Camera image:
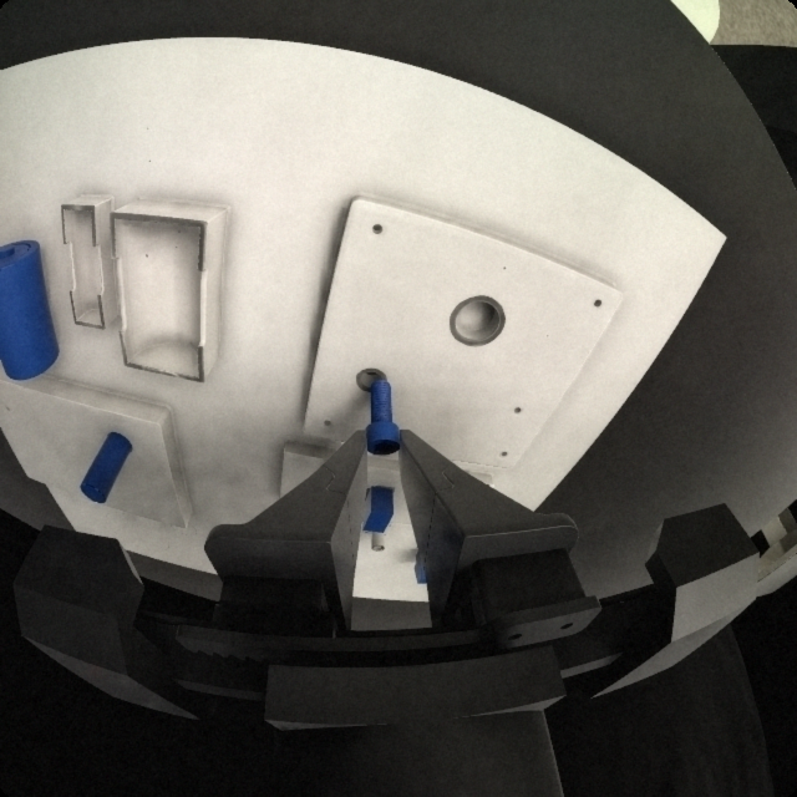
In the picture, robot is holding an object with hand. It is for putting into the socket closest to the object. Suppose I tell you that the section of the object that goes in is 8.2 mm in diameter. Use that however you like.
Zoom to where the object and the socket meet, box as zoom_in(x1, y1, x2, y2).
zoom_in(290, 350, 420, 480)
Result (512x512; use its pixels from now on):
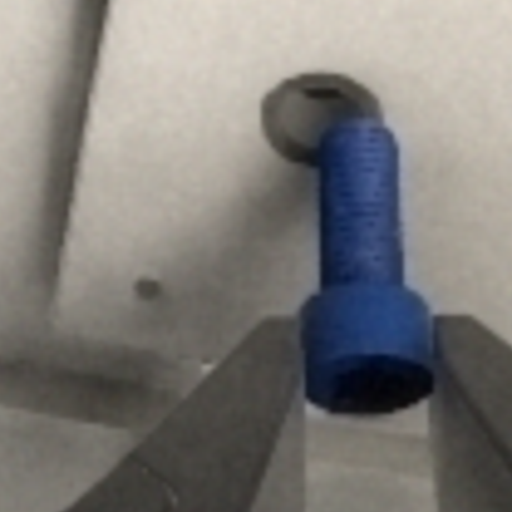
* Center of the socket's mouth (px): [322, 121]
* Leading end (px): [357, 142]
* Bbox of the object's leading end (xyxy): [317, 118, 397, 166]
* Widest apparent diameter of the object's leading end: 80 px
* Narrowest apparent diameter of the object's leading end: 47 px
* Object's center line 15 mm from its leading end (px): [362, 267]
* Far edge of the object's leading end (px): [356, 166]
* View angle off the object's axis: 53 deg
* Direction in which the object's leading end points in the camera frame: [-0.06, -0.82, 0.57]
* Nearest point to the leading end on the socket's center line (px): [321, 142]
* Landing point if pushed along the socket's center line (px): [357, 121]
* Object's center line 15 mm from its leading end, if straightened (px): [357, 240]
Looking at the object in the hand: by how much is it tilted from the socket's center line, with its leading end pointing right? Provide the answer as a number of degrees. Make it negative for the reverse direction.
-2
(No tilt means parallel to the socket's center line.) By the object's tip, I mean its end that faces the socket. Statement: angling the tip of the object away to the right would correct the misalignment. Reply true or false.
true
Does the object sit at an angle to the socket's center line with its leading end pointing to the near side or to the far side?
Near side
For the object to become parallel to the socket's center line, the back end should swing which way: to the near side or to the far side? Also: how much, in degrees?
Near side, 15 deg
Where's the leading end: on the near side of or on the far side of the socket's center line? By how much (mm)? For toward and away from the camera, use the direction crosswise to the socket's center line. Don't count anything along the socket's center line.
0.0 mm
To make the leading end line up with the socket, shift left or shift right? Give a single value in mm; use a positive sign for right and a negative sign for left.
-3.7
